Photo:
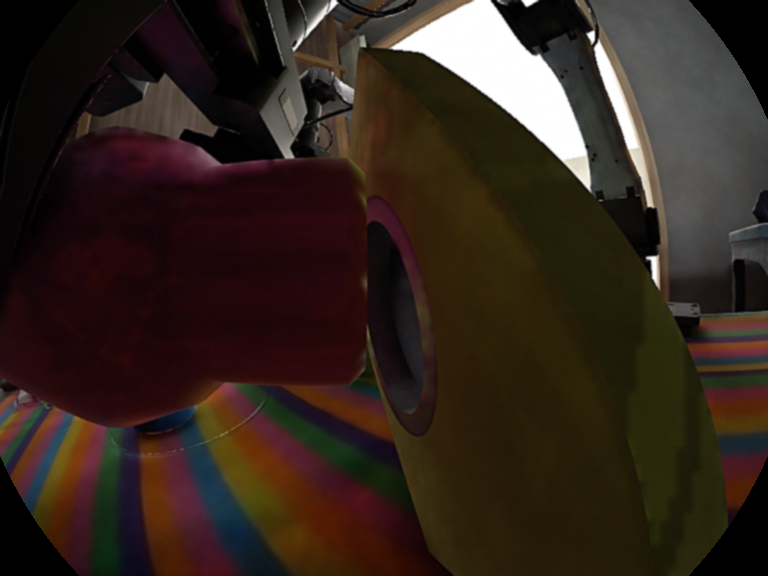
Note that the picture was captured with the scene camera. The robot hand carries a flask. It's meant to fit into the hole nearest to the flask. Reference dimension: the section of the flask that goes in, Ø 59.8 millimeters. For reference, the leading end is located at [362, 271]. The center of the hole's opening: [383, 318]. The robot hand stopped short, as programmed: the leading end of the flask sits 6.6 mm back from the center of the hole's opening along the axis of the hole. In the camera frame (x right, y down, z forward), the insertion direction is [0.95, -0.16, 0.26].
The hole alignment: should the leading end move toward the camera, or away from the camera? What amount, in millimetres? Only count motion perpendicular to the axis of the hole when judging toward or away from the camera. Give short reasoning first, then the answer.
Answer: Leading end at [362, 271], hole at [383, 318]
Gap along the axis ≈ 6.6 mm
Pushed straight in, it lands at [385, 268]
Its miss has a component of 10.1 px toward the camera
Scale that way ≈ 0.87 px/mm
Offset = 10.1 / 0.87 = 11.6 mm
Final answer: 11.6 mm away
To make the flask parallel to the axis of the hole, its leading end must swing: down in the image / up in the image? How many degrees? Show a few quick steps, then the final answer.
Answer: Leading end at [362, 271]
50 mm back along its center line: [193, 274]
If it were straight, that would be at [184, 300]
The difference has a component of 27.6 px up in the image
At about 3.54 px/mm, that's 27.6 / 3.54 = 7.8 mm
Its back end leans asin(7.8 / 50) = 9° that way, so its leading end points down in the image
Final answer: 9 degrees up
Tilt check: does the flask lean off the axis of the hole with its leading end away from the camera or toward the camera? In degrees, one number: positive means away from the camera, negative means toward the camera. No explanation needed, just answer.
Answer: -8
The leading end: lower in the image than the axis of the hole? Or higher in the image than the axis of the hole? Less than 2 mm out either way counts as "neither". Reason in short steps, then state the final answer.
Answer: Leading end at [362, 271], hole at [383, 318]
Gap along the axis ≈ 6.6 mm
Pushed straight in, it lands at [385, 268]
Its miss has a component of 49.3 px up in the image
Scale that way ≈ 3.41 px/mm
Offset = 49.3 / 3.41 = 14.5 mm
Final answer: Higher
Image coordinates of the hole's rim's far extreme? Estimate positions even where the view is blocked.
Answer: [365, 315]
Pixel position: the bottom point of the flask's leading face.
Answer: [363, 372]
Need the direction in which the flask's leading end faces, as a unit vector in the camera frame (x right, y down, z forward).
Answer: [0.99, -0.01, 0.11]
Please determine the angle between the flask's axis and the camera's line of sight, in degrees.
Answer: 88
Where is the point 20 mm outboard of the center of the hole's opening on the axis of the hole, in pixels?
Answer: [320, 330]
